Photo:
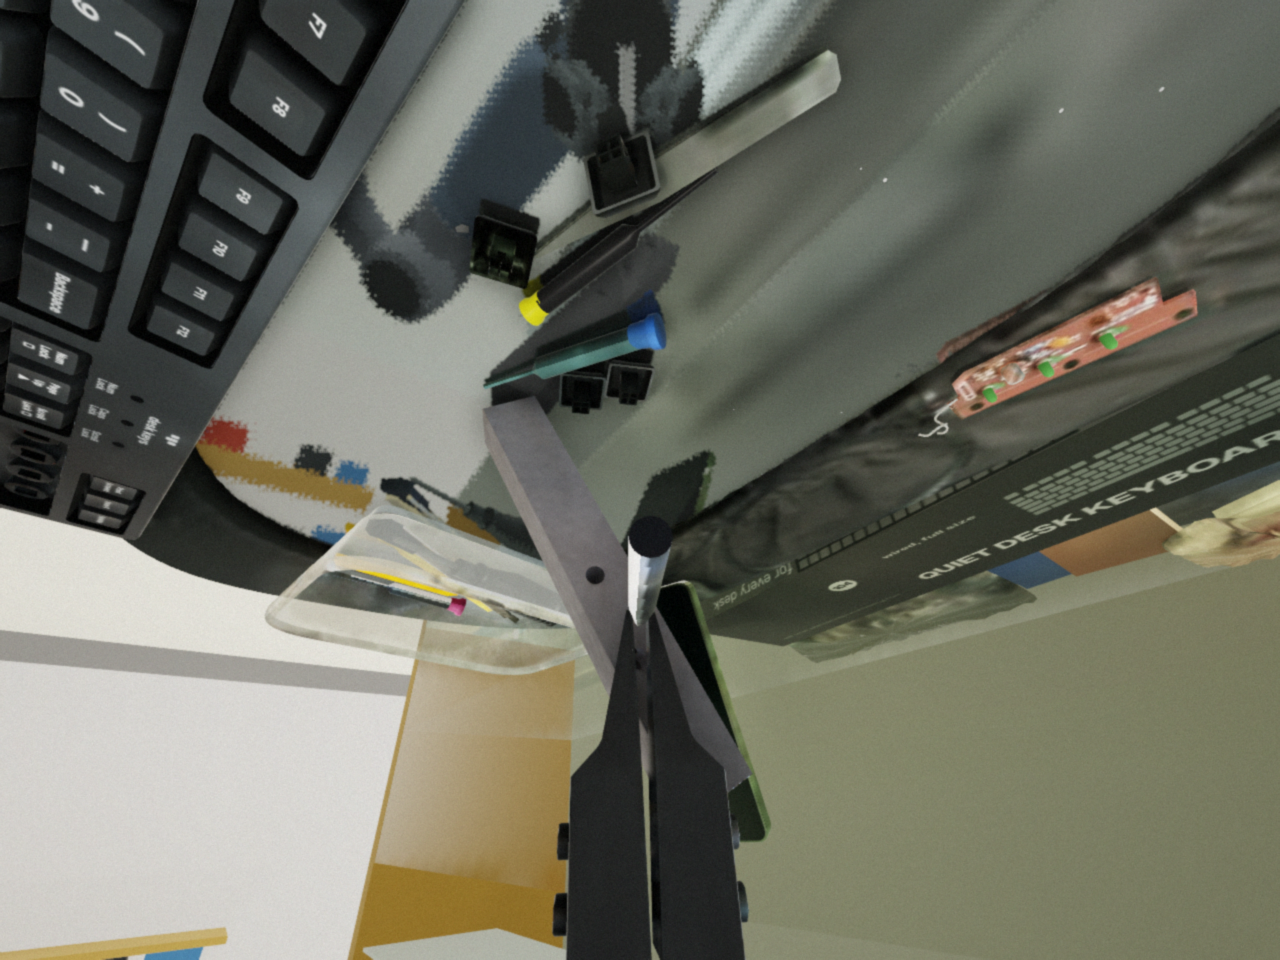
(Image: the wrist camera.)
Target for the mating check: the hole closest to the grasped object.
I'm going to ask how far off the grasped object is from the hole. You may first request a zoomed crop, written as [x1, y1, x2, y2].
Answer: [560, 550, 700, 690]
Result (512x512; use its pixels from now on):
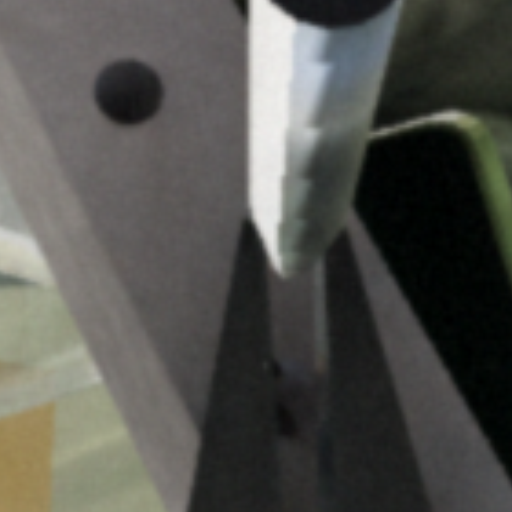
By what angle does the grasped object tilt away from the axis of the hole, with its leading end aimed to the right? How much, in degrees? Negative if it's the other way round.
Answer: 10
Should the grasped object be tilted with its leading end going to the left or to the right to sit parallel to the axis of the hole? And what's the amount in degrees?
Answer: 10° left
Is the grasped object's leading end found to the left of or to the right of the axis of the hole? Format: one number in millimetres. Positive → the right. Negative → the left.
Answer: -5.1
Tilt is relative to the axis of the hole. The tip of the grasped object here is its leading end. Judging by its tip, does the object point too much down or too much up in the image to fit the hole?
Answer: up
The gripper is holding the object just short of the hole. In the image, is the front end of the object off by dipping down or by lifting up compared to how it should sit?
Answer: up
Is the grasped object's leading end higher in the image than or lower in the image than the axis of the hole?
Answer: higher
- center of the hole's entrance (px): [292, 398]
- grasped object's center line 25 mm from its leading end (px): [303, 176]
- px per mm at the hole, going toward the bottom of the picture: 13.0
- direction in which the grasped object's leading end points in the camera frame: [-0.02, 0.44, 0.90]
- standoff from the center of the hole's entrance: 25.1 mm
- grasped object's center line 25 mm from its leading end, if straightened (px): [383, 111]
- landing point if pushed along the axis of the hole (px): [229, 362]
